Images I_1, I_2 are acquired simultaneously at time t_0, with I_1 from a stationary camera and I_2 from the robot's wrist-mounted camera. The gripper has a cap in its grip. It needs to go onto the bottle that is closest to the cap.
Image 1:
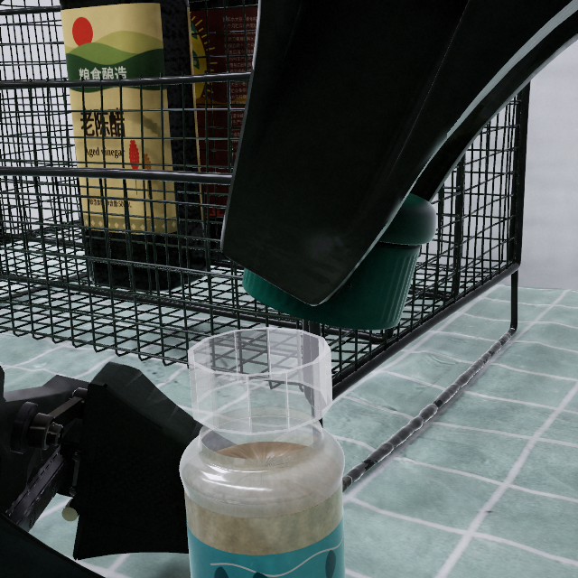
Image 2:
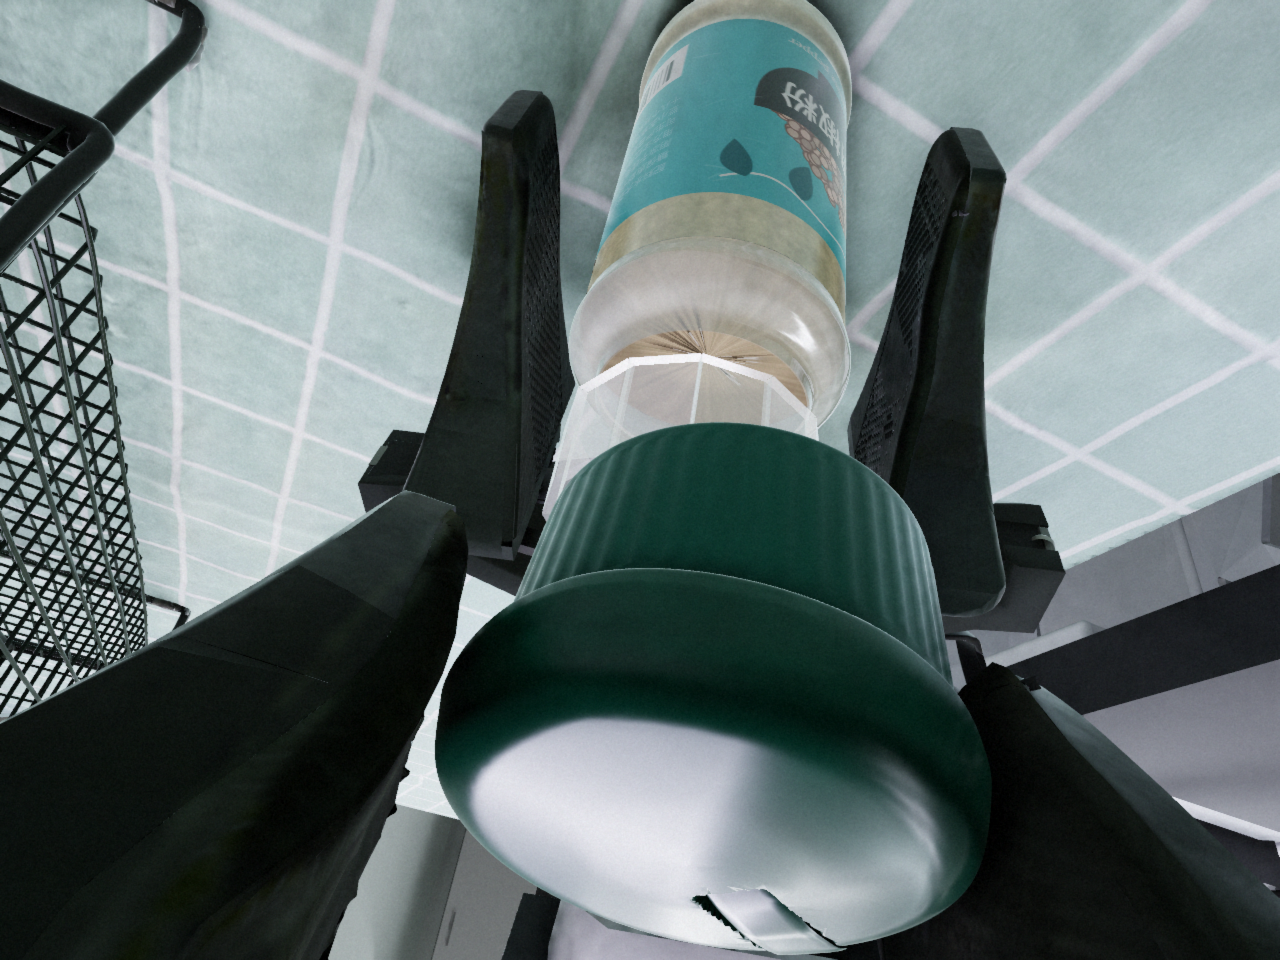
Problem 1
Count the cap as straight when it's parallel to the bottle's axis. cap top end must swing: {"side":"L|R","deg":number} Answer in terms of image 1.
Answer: {"side":"L","deg":15}
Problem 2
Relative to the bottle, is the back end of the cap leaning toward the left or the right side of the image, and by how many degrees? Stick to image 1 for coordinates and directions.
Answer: Toward the right side, 15 degrees
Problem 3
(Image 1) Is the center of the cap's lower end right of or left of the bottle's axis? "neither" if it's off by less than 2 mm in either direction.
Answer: right
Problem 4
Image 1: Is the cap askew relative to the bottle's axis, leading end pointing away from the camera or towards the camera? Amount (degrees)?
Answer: 0°
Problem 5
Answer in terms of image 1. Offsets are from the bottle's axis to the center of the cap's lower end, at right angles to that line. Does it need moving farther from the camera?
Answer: Yes.
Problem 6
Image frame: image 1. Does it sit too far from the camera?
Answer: No.
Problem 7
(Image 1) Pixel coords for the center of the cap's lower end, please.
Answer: (320, 301)
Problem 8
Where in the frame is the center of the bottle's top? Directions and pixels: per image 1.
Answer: (258, 349)
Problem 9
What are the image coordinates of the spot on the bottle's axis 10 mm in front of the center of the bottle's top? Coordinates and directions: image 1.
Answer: (255, 305)
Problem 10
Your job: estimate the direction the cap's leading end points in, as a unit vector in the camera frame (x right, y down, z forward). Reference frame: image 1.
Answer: [-0.22, 0.94, 0.25]
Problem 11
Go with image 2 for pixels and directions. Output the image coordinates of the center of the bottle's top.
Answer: (677, 533)
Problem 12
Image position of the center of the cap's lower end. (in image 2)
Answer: (730, 576)
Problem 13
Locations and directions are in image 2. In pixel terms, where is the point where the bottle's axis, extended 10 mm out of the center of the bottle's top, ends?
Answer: (665, 613)
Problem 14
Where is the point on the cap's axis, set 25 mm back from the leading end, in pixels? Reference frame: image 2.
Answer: (694, 861)
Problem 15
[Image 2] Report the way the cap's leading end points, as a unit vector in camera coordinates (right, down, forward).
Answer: [0.18, -0.62, 0.76]
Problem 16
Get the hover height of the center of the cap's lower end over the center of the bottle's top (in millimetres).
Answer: 12.4 mm
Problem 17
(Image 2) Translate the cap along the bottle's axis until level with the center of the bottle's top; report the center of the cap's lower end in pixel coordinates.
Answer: (741, 463)
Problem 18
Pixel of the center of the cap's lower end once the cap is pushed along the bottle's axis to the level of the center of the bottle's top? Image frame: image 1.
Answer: (322, 357)
